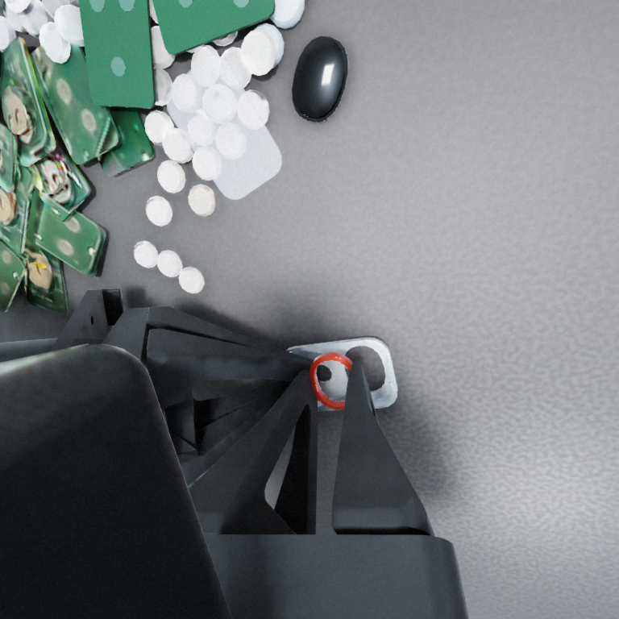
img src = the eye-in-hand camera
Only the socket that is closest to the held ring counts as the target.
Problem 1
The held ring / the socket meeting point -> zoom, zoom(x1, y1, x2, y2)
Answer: zoom(220, 280, 430, 490)
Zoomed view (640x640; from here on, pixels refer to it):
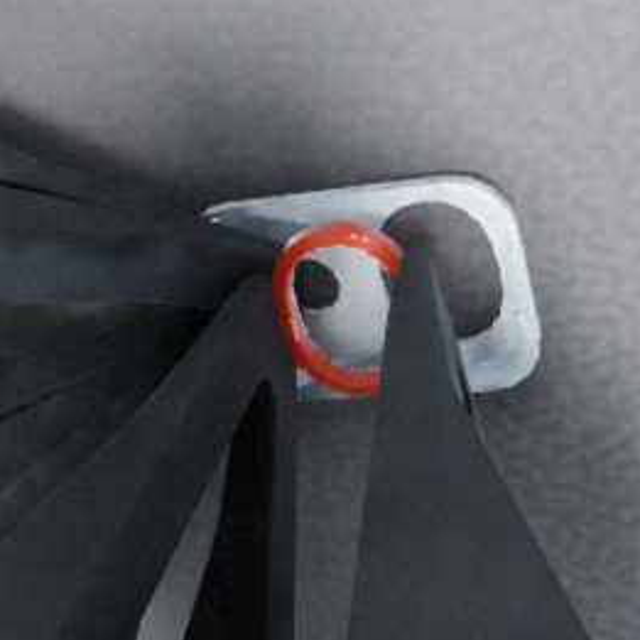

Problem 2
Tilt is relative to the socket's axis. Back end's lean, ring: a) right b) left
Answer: a

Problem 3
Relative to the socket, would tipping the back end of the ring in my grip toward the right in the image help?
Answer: No

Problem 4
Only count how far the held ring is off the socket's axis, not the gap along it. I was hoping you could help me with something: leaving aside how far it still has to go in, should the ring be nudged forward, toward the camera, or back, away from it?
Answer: back

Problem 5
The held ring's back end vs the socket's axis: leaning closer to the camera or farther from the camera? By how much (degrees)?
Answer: 1° closer

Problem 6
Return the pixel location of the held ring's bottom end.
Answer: (352, 303)

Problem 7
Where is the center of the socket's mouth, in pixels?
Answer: (356, 298)

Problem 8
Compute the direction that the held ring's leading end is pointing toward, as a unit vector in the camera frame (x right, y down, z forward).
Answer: [0.21, -0.36, 0.91]

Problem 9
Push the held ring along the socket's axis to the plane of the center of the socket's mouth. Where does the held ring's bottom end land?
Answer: (358, 286)

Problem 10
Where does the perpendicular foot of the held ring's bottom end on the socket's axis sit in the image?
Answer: (350, 315)
